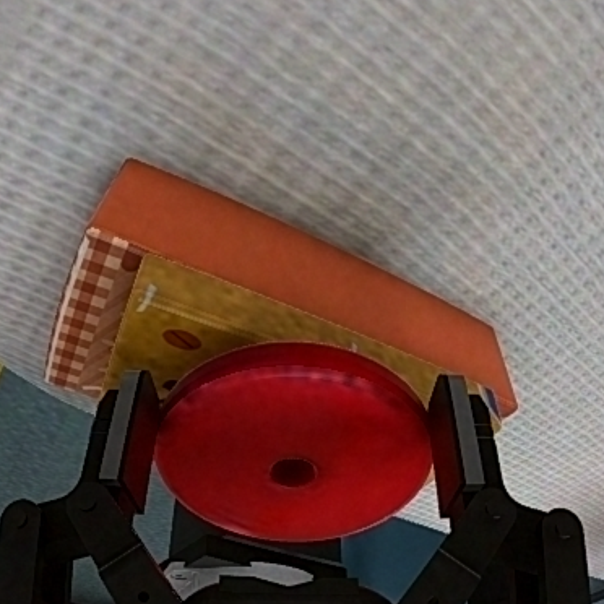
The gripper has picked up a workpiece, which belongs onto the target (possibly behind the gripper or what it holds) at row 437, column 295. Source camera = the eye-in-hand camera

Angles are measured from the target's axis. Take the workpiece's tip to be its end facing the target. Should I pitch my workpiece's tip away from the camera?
No.
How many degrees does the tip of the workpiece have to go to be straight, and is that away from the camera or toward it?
8.6°, toward the camera
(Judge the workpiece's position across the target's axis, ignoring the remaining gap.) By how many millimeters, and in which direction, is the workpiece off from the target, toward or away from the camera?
18.2 mm toward the camera
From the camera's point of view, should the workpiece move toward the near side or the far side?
Toward the far side.
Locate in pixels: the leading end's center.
(293, 444)
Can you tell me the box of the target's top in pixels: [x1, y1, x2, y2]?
[88, 296, 515, 514]
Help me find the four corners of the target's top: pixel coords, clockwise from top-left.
(131, 296), (515, 421), (387, 514), (88, 446)
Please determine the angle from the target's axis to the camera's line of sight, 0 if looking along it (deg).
57.2°
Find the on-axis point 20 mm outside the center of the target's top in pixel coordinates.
(295, 482)
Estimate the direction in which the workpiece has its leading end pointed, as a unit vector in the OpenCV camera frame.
[0.01, -0.67, 0.74]
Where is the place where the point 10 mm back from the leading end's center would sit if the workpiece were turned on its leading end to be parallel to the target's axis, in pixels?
(293, 469)
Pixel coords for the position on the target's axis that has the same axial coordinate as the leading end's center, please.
(295, 469)
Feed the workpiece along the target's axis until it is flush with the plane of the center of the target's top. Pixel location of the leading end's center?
(293, 410)
